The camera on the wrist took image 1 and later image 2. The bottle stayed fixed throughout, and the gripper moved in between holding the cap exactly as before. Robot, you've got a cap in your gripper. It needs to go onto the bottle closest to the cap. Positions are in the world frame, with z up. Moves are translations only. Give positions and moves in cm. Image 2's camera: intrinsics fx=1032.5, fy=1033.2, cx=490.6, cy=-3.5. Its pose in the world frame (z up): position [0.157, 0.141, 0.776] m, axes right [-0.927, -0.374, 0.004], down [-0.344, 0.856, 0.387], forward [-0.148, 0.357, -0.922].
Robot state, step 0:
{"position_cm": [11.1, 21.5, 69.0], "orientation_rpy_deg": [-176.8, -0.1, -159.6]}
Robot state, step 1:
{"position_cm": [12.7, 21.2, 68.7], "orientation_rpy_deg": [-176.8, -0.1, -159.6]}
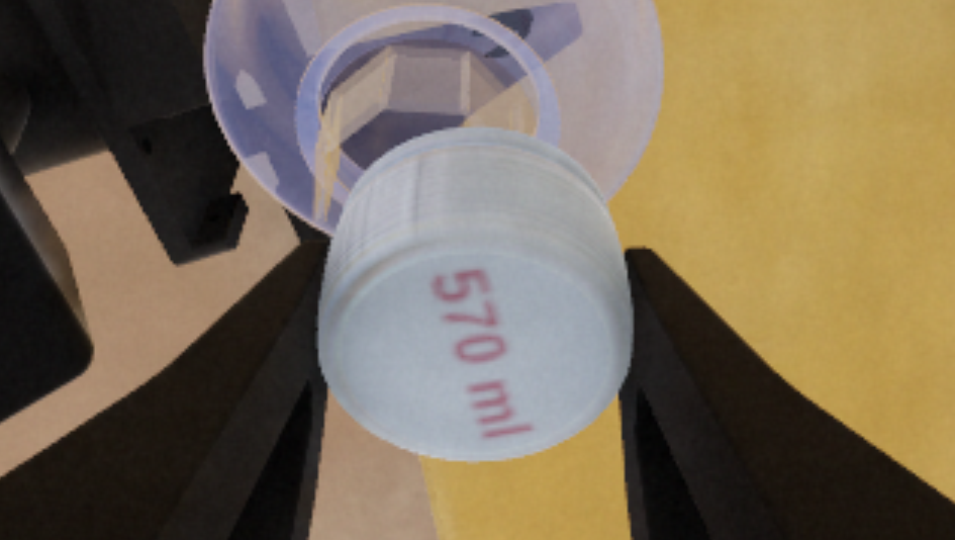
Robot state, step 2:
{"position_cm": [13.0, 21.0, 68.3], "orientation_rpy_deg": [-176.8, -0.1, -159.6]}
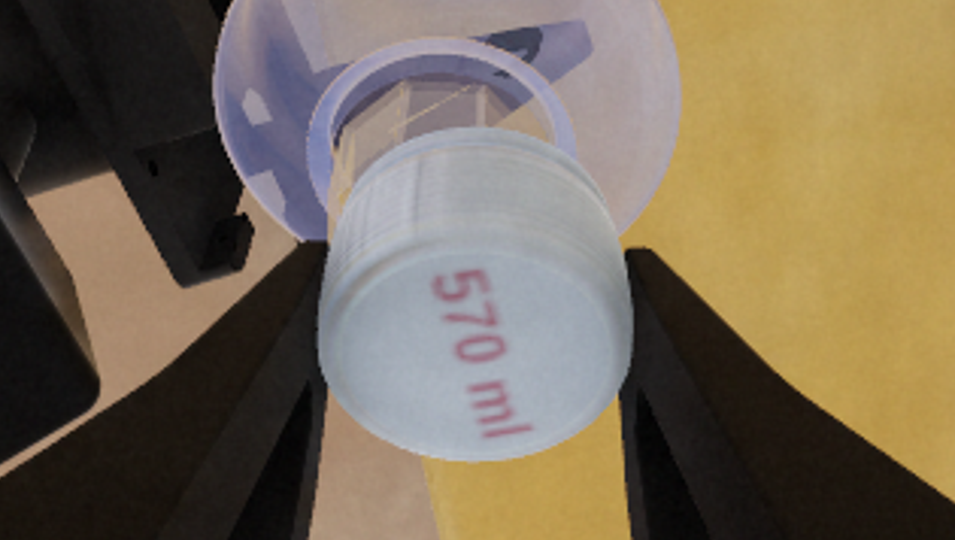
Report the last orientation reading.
[-176.8, -0.1, -159.6]
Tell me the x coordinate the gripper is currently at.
13.0
